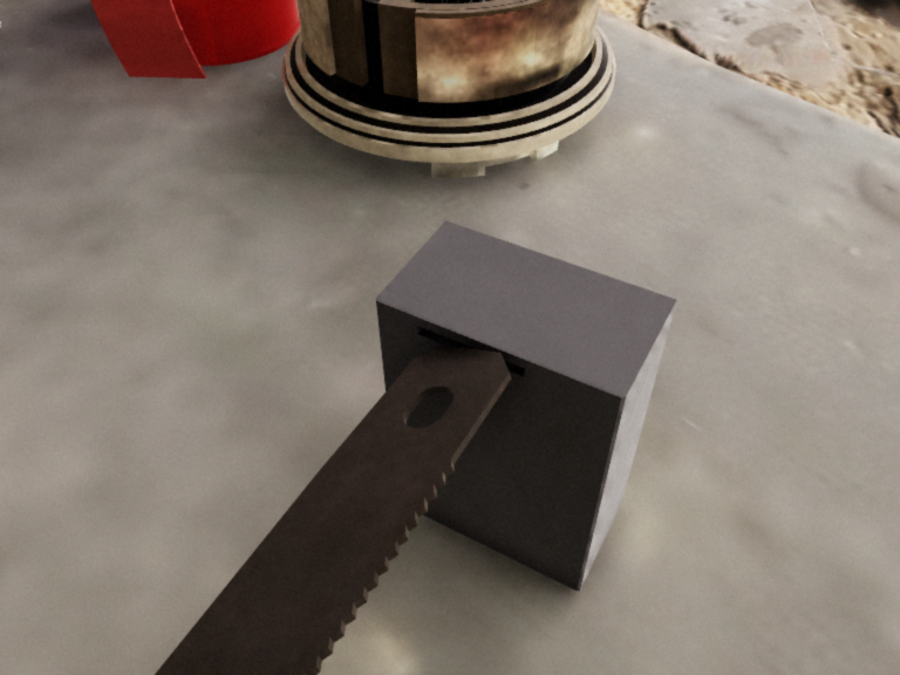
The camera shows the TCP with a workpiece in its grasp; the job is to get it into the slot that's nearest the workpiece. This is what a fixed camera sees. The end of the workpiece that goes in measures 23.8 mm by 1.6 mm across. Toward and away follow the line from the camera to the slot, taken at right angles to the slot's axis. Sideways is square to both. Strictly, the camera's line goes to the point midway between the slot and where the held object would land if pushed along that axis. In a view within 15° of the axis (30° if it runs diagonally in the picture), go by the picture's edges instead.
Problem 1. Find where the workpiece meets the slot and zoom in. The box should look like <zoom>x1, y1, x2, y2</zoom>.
<zoom>120, 235, 560, 675</zoom>
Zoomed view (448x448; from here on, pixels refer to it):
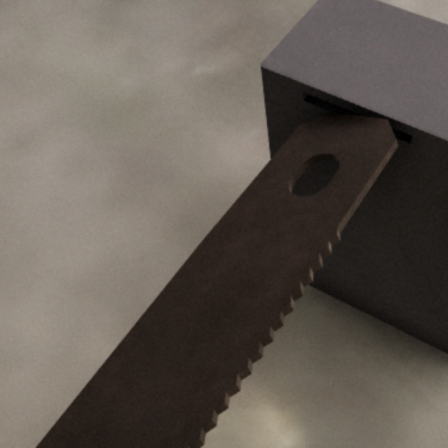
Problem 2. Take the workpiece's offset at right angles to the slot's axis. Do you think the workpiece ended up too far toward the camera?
Yes
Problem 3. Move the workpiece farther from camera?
Yes
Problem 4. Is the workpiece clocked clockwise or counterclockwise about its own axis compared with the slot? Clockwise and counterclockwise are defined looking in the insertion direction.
Counterclockwise
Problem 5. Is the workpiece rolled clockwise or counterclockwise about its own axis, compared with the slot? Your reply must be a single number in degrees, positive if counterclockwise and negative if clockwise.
+20
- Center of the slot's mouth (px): [355, 117]
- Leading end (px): [359, 118]
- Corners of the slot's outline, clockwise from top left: [302, 91], [412, 135], [411, 144], [303, 100]
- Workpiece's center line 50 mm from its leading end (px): [212, 317]
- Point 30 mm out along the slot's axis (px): [275, 226]
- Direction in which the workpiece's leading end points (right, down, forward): [0.49, -0.63, 0.60]
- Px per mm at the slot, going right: 5.0
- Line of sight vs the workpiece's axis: 53°
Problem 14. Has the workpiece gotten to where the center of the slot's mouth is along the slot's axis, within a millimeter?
Yes
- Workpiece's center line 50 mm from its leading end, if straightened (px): [213, 318]
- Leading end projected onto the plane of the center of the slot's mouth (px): [360, 117]
